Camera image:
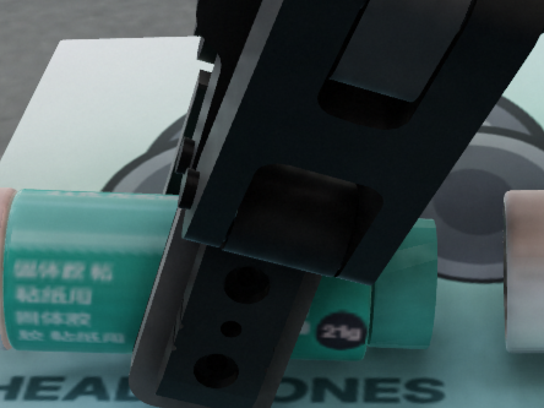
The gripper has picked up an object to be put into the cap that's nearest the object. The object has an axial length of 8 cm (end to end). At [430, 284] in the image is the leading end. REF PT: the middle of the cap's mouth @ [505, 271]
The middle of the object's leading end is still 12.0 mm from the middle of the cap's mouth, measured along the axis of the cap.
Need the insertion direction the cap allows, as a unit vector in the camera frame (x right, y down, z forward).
[1.00, -0.01, -0.07]
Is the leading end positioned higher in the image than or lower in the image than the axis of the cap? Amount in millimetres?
lower, 1.8 mm
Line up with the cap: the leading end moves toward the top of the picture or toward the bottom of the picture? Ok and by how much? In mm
up, 1.8 mm
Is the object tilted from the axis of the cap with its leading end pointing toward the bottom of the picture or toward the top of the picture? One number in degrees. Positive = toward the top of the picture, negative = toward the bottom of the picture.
-3
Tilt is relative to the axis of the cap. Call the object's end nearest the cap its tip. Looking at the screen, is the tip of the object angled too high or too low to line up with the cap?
Too low
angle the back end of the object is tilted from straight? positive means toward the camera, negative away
+8°
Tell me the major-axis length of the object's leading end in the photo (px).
129 px
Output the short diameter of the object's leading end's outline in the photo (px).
15 px
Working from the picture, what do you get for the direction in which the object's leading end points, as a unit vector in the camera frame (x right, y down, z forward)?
[1.00, 0.04, 0.07]
